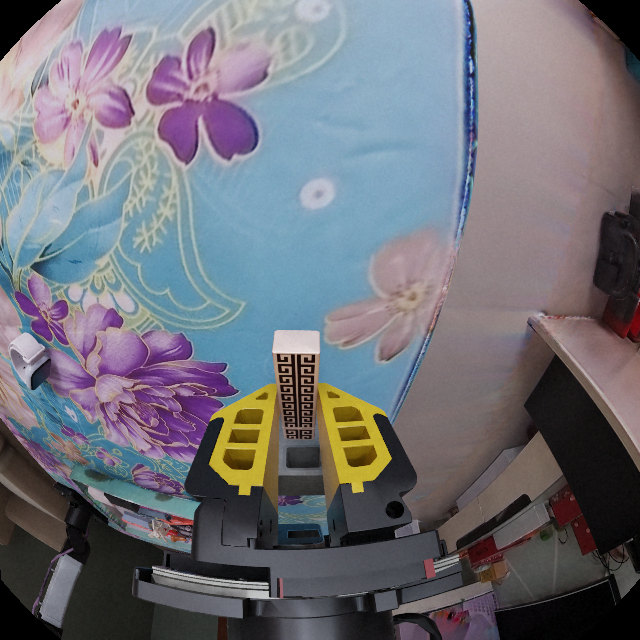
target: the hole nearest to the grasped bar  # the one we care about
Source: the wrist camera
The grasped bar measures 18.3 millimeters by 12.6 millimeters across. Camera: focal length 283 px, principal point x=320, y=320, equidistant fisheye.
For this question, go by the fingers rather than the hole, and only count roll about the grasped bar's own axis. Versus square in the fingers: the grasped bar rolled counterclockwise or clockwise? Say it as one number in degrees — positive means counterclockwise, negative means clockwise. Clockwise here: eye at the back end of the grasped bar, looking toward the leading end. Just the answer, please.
-3
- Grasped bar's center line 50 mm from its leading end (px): x=297, y=385
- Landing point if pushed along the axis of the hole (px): x=300, y=448
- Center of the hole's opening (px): x=303, y=457
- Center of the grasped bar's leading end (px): x=299, y=431
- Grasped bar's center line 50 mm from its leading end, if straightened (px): x=296, y=371
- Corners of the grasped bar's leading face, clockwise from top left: x=284, y=421, x=313, y=422, x=313, y=440, x=283, y=439
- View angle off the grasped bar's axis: 25 deg
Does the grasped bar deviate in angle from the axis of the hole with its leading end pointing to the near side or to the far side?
Far side
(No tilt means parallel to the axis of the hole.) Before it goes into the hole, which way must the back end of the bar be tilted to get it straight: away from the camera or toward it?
The back end must be tilted 10° away from the camera.
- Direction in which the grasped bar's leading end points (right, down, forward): [-0.04, 0.74, 0.67]
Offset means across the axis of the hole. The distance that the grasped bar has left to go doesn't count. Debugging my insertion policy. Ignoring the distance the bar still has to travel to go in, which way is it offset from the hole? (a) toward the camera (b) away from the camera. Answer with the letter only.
b
